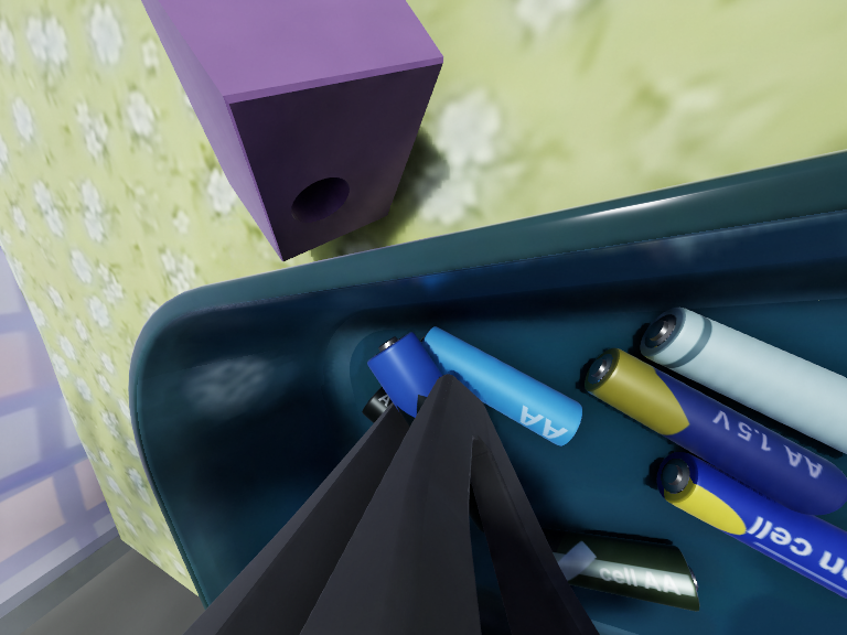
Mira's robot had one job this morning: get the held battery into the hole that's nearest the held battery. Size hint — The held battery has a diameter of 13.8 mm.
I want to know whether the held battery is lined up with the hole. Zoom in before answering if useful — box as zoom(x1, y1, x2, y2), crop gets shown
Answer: zoom(160, 130, 510, 480)
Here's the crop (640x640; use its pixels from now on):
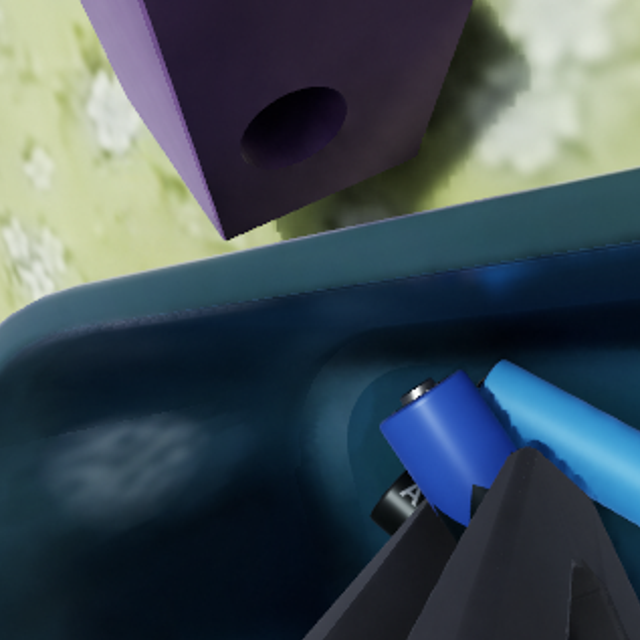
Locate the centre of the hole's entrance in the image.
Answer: (296, 130)
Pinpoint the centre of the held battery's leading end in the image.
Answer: (414, 387)
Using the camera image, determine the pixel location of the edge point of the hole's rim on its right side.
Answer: (346, 101)
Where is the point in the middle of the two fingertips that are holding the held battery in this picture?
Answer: (506, 496)
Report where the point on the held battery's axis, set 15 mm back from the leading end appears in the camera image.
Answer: (475, 478)
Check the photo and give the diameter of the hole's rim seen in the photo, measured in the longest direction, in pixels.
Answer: 118 px
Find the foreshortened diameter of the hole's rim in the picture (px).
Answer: 66 px
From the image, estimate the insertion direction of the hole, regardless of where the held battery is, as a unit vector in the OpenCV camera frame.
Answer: [-0.56, -0.83, 0.00]
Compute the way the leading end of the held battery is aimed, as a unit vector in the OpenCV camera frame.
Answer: [-0.56, -0.83, 0.01]
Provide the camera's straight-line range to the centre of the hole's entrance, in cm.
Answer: 7.4 cm
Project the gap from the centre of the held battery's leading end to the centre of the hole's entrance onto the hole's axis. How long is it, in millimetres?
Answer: 35.8 mm
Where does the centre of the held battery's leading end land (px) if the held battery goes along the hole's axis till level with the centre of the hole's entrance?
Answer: (268, 170)
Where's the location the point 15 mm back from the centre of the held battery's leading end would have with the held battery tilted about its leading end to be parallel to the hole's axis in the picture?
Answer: (476, 478)
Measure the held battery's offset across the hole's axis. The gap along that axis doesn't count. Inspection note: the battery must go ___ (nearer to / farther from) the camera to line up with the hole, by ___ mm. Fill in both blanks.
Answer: Nearer to, 4.8 mm
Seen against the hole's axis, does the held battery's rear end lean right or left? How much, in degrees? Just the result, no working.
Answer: 0°
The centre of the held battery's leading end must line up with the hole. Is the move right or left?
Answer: Right
